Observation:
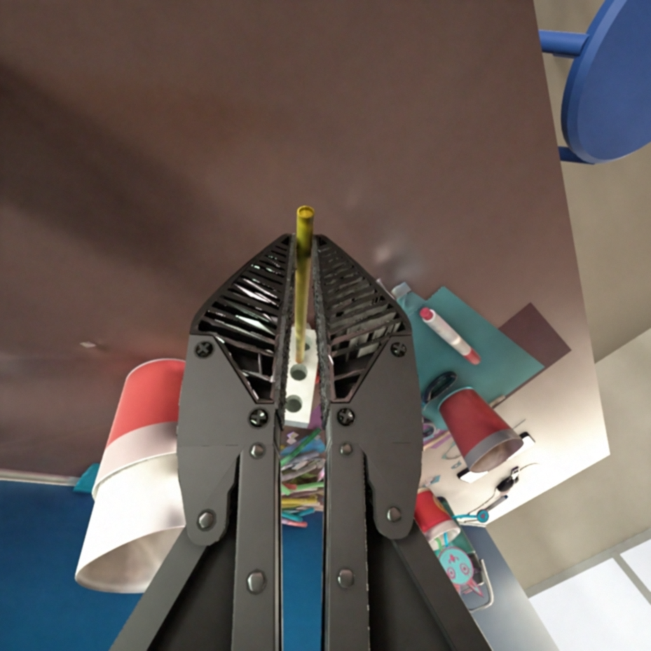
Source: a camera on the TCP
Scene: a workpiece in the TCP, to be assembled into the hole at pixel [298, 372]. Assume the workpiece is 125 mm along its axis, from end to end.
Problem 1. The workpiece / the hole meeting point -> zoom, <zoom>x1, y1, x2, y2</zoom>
<zoom>250, 310, 350, 410</zoom>
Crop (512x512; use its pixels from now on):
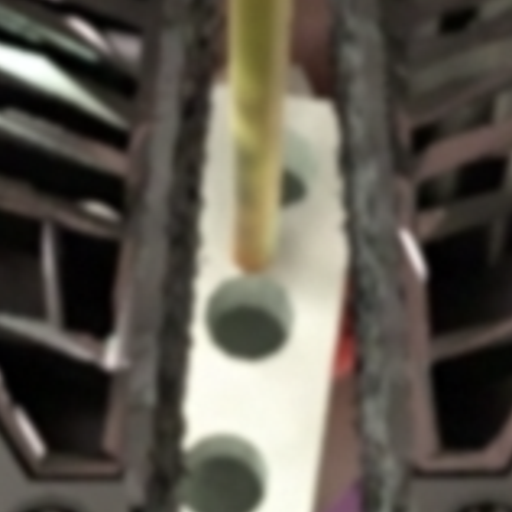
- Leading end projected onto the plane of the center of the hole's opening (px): [252, 255]

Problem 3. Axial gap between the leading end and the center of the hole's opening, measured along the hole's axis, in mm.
Hard to tell when looking along the axis: probably 0 to 7 mm. A side view would settle it.

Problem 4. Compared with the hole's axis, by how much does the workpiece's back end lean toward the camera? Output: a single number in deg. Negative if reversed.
-7

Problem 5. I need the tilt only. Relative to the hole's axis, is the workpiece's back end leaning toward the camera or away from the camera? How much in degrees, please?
Away, 7 degrees

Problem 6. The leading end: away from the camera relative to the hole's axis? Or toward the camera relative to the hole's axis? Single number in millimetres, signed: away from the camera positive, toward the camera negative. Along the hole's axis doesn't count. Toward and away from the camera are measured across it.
8
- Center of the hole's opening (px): [249, 317]
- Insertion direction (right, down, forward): [-0.10, 0.37, 0.92]
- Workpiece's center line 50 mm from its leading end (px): [261, 59]
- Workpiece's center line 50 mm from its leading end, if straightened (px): [265, 117]
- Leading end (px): [252, 253]
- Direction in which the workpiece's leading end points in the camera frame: [-0.08, 0.49, 0.87]
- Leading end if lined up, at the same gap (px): [249, 316]
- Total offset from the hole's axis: 8 mm
